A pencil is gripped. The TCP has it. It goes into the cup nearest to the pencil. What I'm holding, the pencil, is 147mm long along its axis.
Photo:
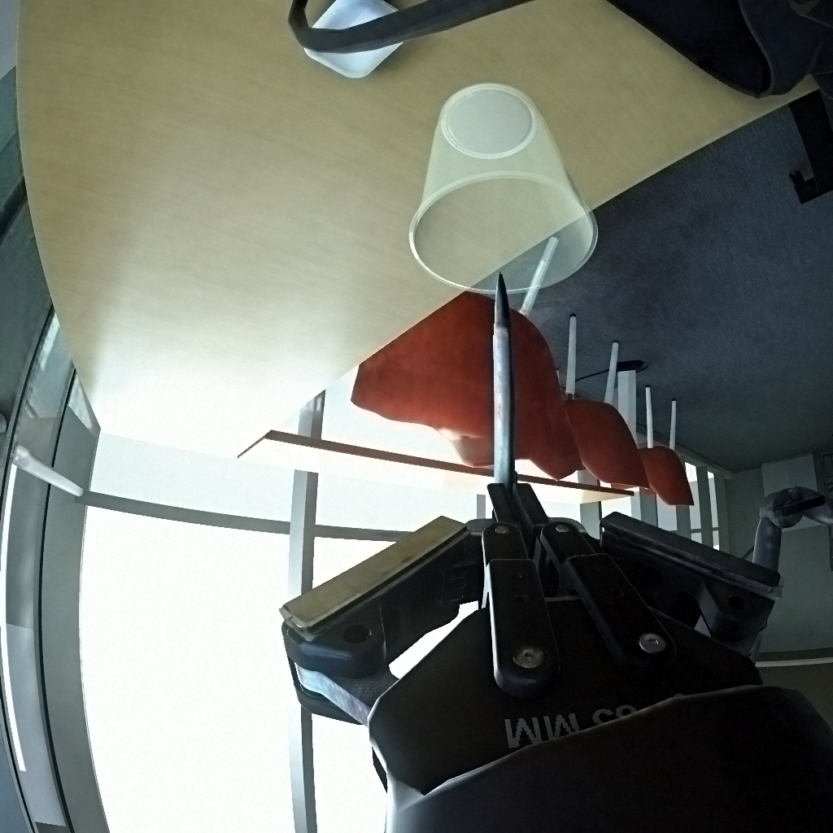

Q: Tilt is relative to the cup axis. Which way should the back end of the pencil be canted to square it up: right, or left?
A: It should be canted right.

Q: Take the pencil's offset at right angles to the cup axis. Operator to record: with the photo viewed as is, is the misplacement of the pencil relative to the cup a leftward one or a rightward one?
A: Leftward

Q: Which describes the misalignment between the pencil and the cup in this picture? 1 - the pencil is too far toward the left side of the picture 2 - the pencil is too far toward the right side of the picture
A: 1

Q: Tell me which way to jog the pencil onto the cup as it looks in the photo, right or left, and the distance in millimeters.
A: Right, 3.6 millimeters

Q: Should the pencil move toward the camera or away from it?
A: away

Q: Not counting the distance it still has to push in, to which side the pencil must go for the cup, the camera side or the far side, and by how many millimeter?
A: To the far side, 6.3 mm.

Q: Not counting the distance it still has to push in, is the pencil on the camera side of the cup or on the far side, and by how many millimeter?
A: On the camera side, 6.3 mm.

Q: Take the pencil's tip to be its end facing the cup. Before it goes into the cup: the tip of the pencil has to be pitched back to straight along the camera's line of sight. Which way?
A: Away from the lens

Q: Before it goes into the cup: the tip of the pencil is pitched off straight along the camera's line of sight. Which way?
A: Toward the lens

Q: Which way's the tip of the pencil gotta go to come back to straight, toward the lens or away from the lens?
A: Away
